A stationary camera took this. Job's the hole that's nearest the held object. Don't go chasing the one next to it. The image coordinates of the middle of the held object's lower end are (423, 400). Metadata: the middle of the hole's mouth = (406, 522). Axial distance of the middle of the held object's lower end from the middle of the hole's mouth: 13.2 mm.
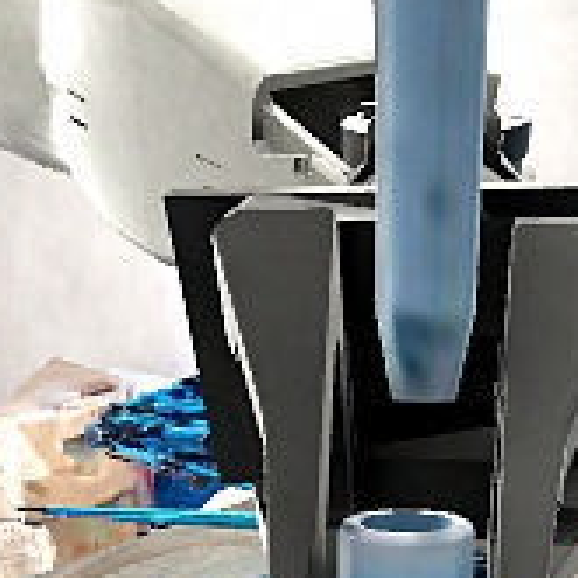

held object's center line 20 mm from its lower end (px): (428, 196)
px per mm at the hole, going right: 9.0
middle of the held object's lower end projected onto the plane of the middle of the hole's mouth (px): (421, 519)
